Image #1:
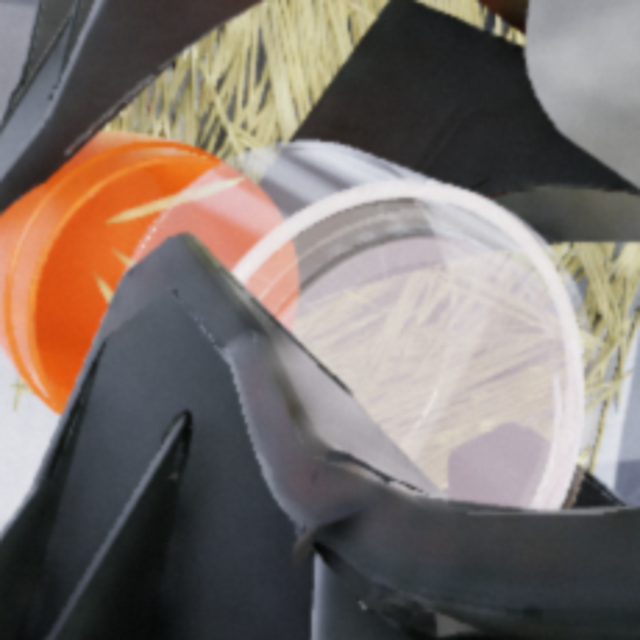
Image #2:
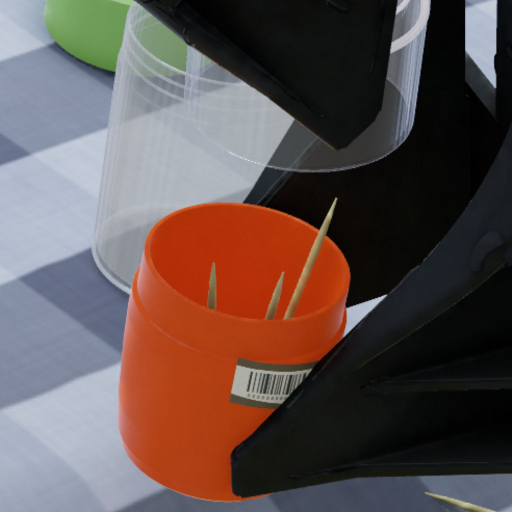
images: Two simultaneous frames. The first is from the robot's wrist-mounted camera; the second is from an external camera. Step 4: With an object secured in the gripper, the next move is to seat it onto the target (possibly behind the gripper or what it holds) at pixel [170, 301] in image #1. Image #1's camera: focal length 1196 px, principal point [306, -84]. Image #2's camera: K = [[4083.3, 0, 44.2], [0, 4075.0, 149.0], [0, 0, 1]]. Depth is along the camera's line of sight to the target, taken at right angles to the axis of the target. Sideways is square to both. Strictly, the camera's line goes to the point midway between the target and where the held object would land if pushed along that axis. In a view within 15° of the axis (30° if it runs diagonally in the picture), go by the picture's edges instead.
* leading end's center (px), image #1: [291, 329]
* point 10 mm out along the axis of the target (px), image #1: [194, 316]
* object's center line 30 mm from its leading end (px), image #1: [401, 421]
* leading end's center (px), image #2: [298, 108]
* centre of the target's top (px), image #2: [247, 260]
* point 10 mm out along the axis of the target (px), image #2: [255, 221]
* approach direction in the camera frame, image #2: [-0.13, 0.83, 0.54]
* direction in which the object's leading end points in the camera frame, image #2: [-0.05, 0.83, 0.56]
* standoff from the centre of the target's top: 38.1 mm
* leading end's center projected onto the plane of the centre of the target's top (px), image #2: [269, 257]
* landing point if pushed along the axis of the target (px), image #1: [186, 269]
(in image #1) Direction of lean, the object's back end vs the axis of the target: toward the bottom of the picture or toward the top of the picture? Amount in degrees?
down, 4.8 degrees
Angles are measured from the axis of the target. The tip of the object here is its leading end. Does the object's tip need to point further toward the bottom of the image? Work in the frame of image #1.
Yes
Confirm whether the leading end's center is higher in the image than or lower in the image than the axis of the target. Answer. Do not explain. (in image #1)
higher
